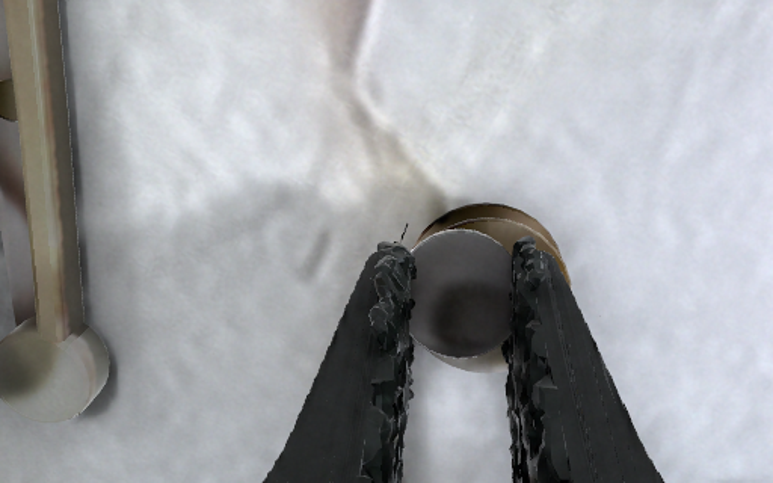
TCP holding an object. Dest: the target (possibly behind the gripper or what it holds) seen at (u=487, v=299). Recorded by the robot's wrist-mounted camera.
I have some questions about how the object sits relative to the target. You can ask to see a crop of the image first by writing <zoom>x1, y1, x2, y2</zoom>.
<zoom>270, 83, 670, 483</zoom>
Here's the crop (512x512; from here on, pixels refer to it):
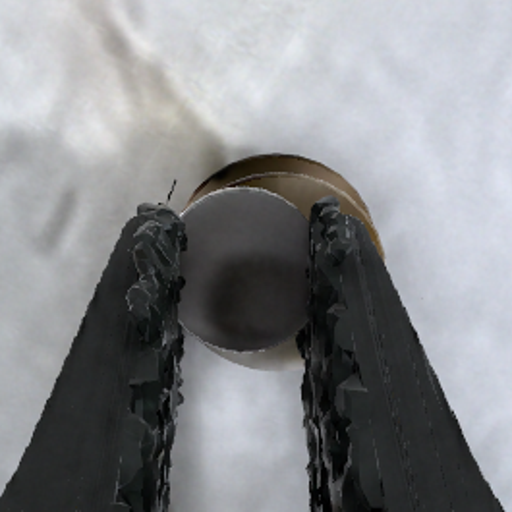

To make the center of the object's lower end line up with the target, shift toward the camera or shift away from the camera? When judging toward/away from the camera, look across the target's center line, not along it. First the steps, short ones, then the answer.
Leading end at (241,266), target at (277,277)
Gap along the axis ≈ 3.6 mm
Pushed straight on, it lands at (241,253)
Its miss has a component of 25.7 px toward the camera
Scale that way ≈ 8.43 px/mm
Offset = 25.7 / 8.43 = 3.0 mm
So: Away

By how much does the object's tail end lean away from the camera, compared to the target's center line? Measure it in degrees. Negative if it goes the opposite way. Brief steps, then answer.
If it were straight, the object would be seen about 22° from end-on
It's seen about 8° from end-on
Its tail end leans 22 - 8 = 14° toward the camera, so its leading end points away from the camera
So: -14

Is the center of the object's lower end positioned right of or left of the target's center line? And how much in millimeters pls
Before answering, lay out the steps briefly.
Leading end at (241,266), target at (277,277)
Gap along the axis ≈ 3.6 mm
Pushed straight on, it lands at (241,253)
Its miss has a component of 34.4 px left
Scale that way ≈ 9.15 px/mm
Offset = 34.4 / 9.15 = 3.8 mm
So: 3.8 mm left
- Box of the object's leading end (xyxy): [162, 186, 321, 344]
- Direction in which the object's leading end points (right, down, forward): [0.08, -0.08, 0.99]
